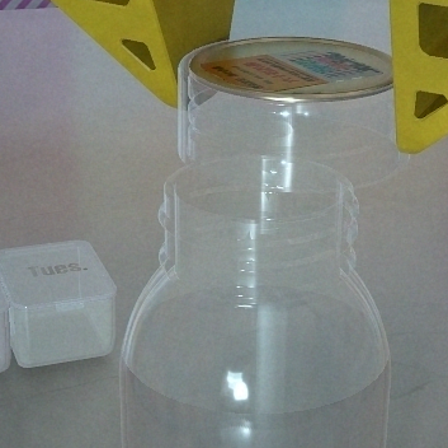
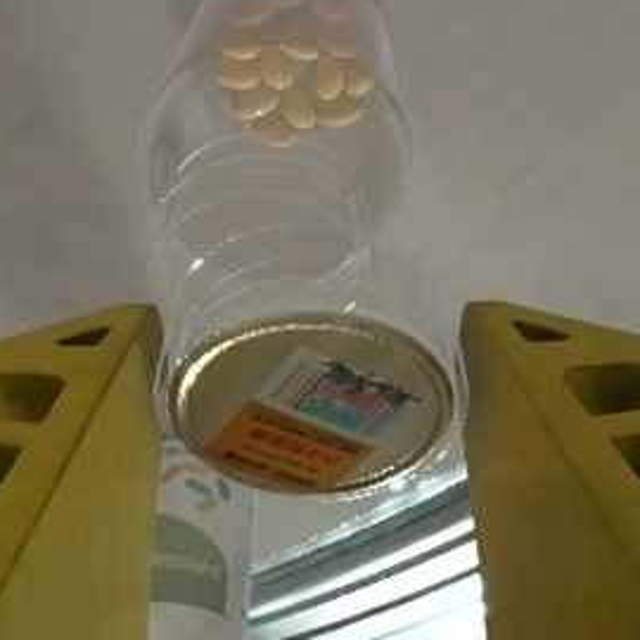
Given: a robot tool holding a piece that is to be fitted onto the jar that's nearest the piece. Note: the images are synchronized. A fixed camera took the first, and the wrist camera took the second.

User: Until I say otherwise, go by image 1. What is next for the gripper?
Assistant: Shift the piece 5.8 mm left and 5.4 mm to the far side. Then slide it straight on.
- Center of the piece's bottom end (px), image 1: (293, 151)
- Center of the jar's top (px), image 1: (259, 185)
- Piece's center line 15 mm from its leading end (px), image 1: (296, 64)
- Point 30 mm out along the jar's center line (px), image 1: (262, 15)
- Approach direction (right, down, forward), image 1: [-0.03, 0.91, 0.40]
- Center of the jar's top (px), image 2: (260, 283)
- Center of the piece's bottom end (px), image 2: (312, 336)
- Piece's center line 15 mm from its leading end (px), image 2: (310, 419)
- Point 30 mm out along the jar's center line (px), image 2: (242, 446)
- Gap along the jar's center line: 8.4 mm
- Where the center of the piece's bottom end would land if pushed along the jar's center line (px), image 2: (312, 297)
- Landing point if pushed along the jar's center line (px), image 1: (292, 197)
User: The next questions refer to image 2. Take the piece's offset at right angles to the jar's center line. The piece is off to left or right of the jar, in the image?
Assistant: Right
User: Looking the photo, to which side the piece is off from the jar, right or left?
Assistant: Right
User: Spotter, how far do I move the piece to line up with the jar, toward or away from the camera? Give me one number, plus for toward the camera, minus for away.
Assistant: +1.9 mm
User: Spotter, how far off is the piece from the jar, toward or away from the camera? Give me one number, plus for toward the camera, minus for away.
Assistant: -1.9 mm
